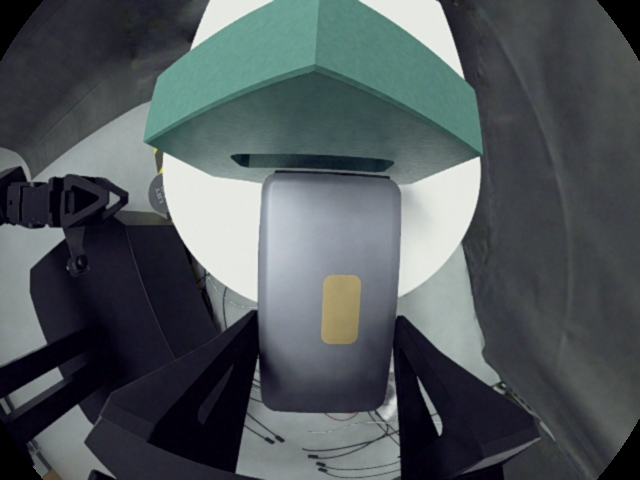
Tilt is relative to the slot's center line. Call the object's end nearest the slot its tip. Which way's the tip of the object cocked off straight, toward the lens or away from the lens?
Away
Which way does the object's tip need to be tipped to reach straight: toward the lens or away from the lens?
Toward the lens, by 4°.
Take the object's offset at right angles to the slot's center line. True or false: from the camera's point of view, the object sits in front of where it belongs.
False
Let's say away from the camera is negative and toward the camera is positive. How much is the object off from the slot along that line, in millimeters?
-10.1 mm
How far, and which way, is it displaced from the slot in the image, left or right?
9.1 mm right
